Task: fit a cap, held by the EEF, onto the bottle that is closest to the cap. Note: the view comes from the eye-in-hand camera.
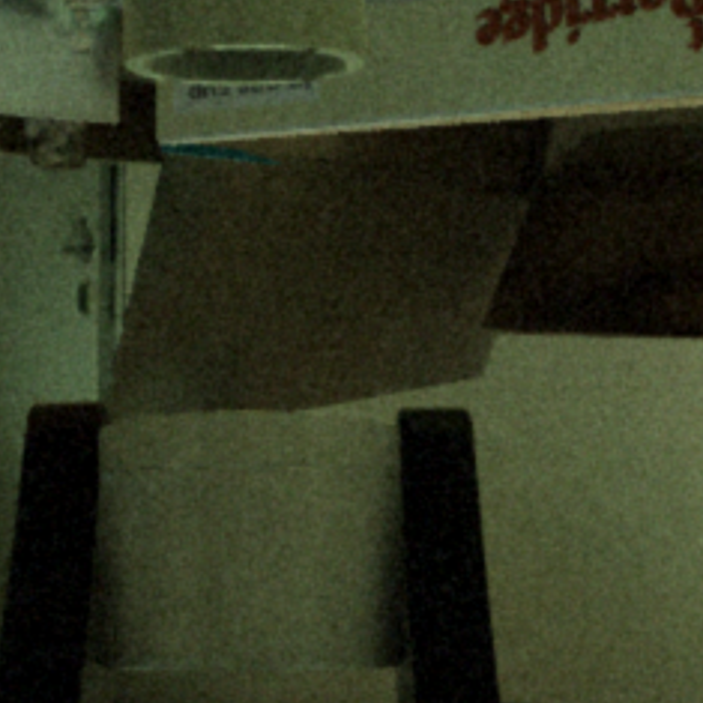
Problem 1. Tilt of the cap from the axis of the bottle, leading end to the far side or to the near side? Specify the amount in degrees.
16° to the far side
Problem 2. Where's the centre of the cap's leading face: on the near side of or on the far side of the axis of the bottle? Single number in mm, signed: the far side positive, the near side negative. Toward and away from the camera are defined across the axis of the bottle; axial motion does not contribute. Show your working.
Leading end at x=250, y=435, bottle at x=245, y=67
Gap along the axis ≈ 37.2 mm
Pushed straight on, it lands at x=247, y=67
Its miss has a component of 0.1 px to the far side
Scale that way ≈ 1.6 px/mm
Offset = 0.1 / 1.6 = 0.1 mm
=> +0.1
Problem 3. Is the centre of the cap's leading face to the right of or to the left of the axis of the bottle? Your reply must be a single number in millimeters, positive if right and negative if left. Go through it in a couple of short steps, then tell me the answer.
Leading end at x=250, y=435, bottle at x=245, y=67
Gap along the axis ≈ 37.2 mm
Pushed straight on, it lands at x=247, y=67
Its miss has a component of 2.1 px right
Scale that way ≈ 9.62 px/mm
Offset = 2.1 / 9.62 = 0.2 mm
=> +0.2
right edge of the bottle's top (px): x=367, y=66
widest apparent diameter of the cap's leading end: 309 px
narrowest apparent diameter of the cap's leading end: 45 px
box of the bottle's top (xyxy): [125, 45, 366, 85]
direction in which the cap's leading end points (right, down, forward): [0.00, -0.92, 0.40]
